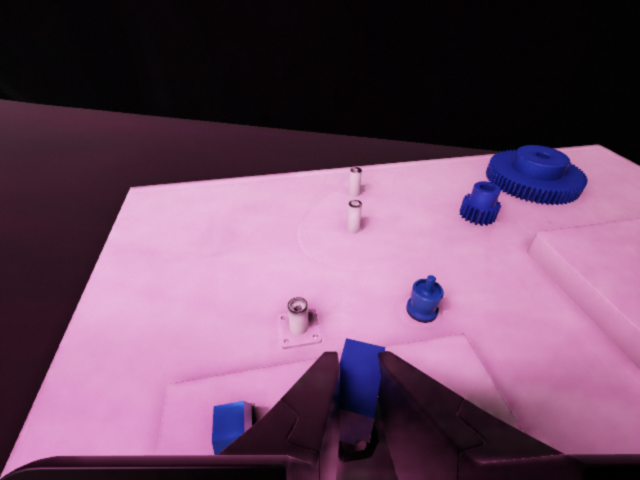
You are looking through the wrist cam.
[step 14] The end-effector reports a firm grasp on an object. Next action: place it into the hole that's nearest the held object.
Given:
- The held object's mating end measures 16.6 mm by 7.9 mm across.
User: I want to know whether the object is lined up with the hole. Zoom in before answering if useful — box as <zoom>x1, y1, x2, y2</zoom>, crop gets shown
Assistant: <zoom>290, 330, 440, 480</zoom>
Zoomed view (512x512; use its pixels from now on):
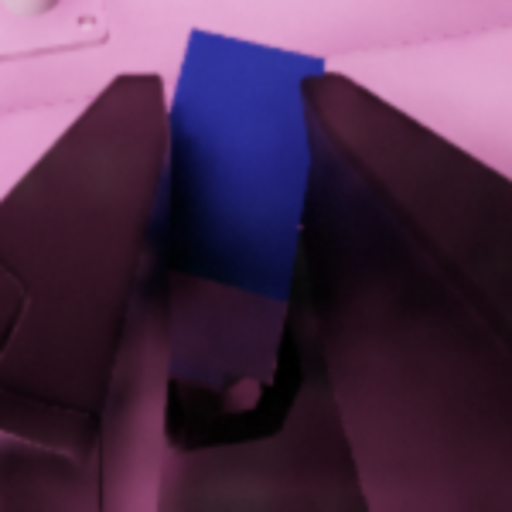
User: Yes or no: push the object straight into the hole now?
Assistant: No. Twist the object 27 degrees anticlockwise, as seen from its back end. Then guide it straight in.
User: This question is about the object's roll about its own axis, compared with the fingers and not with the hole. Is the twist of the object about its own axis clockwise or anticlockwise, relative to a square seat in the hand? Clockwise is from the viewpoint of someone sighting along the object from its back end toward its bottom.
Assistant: Clockwise
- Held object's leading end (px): [219, 295]
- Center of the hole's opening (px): [211, 309]
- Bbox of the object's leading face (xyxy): [160, 204, 269, 390]
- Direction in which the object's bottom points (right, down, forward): [0.02, 0.77, 0.64]
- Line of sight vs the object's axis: 23 degrees
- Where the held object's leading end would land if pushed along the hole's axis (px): [217, 305]
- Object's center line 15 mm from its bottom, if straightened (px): [230, 222]
